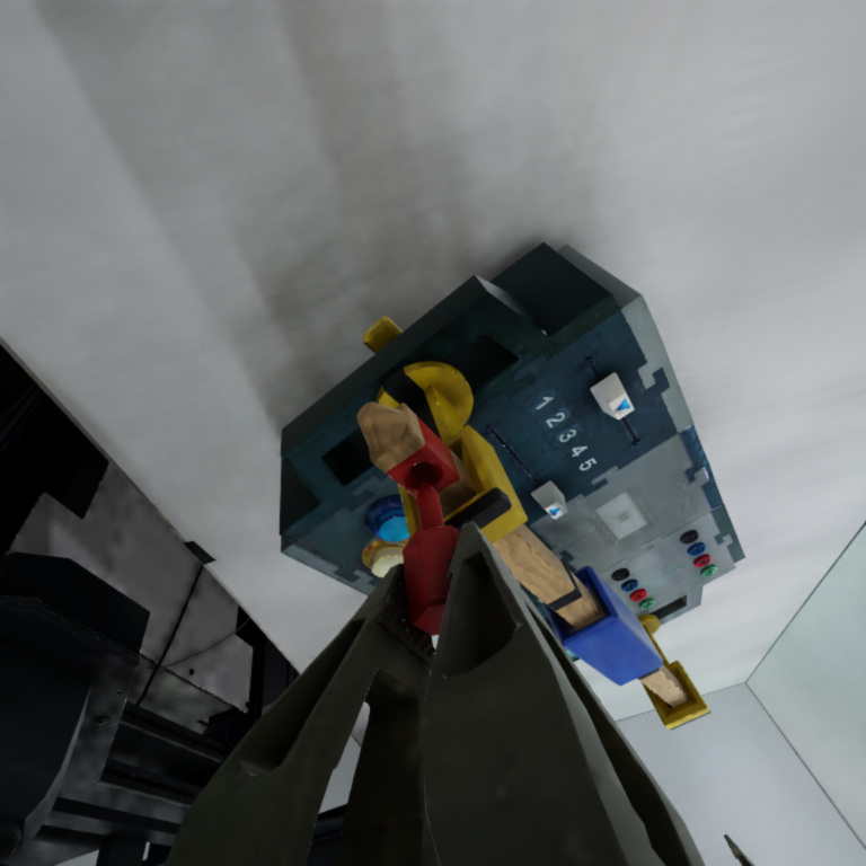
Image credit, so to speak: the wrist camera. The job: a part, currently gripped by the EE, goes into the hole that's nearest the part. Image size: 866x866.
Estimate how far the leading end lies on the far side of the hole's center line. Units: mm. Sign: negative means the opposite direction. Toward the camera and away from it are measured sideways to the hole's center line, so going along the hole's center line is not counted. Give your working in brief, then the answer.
Leading end at (425, 485), hole at (423, 476)
Gap along the axis ≈ 2.2 mm
Pushed straight in, it lands at (424, 480)
Its miss has a component of 4.6 px farther from the camera
Scale that way ≈ 2.19 px/mm
Offset = 4.6 / 2.19 = 2.1 mm
Answer: 2.1
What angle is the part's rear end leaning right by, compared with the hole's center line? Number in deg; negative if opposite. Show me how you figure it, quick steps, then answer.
Leading end at (425, 485)
30 mm back along its center line: (439, 568)
If it were straight, that would be at (448, 565)
The difference has a component of 9.4 px left
At about 3.76 px/mm, that's 9.4 / 3.76 = 2.5 mm
Its rear end leans asin(2.5 / 30) = 5° that way, so its leading end points right
Answer: -5
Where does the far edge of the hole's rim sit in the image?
(426, 488)
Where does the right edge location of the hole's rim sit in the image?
(441, 471)
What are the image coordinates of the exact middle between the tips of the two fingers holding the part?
(441, 559)
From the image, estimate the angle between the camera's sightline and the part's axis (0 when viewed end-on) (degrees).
48
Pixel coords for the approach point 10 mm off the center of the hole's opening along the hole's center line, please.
(430, 499)
